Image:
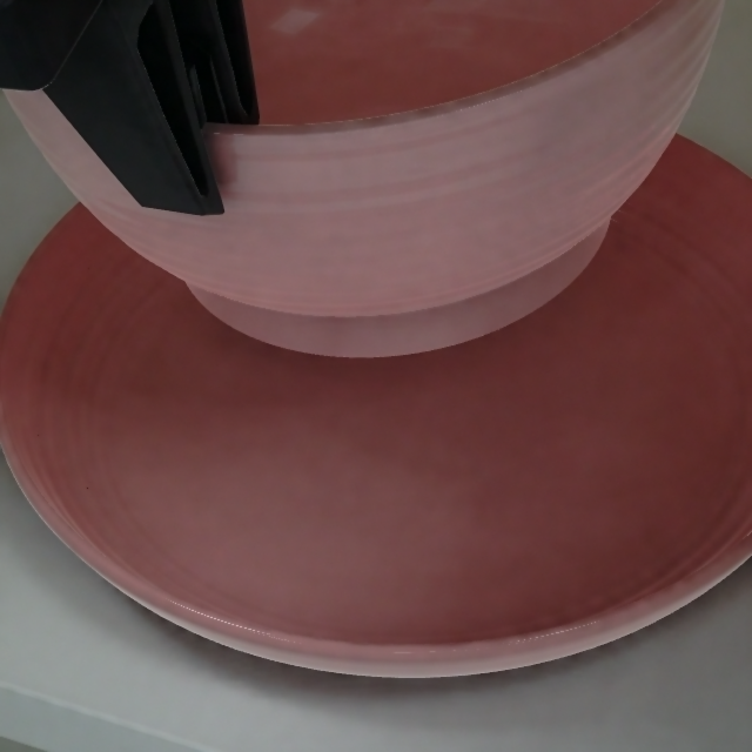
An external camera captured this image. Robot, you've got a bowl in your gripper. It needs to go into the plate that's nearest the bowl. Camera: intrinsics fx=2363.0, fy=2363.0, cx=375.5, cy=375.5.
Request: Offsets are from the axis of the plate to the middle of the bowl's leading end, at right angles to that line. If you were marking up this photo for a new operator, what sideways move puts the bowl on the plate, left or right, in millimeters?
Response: Right, 4.4 mm

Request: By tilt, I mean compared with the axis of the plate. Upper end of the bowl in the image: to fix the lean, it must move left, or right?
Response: right

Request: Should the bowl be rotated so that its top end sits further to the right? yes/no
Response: yes

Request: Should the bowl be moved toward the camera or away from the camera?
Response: toward the camera

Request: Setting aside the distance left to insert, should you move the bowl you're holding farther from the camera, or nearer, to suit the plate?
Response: Nearer
